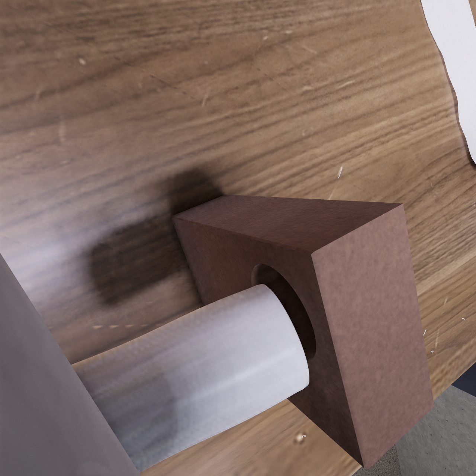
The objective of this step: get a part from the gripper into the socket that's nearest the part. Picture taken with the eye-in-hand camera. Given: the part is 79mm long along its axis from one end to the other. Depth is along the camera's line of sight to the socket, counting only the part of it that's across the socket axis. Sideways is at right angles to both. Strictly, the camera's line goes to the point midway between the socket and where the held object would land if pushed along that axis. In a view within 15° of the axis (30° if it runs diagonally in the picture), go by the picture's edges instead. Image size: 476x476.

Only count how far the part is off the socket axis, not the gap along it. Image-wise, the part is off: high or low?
Low
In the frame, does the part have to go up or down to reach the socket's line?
It has to go up in the frame.
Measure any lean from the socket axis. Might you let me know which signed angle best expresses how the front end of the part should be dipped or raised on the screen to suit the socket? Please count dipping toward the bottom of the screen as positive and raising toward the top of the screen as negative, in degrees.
-6.4°
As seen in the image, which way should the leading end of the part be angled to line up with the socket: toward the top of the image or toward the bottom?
top
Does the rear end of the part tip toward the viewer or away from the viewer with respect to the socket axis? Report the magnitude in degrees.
9.5° away
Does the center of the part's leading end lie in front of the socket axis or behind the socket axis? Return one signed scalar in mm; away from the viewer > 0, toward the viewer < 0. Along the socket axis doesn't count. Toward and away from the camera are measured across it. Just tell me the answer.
-3.5
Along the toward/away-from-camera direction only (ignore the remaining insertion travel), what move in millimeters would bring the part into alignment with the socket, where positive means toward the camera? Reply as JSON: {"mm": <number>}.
{"mm": -3.5}
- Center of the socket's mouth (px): (280, 312)
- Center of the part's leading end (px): (283, 333)
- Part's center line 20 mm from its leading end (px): (218, 363)
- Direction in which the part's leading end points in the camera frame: [0.91, -0.36, 0.21]
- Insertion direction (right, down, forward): [0.83, -0.39, 0.39]
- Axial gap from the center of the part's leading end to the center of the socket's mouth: 4.0 mm
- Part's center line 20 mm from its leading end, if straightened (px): (223, 371)
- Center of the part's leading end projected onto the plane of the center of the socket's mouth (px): (294, 326)
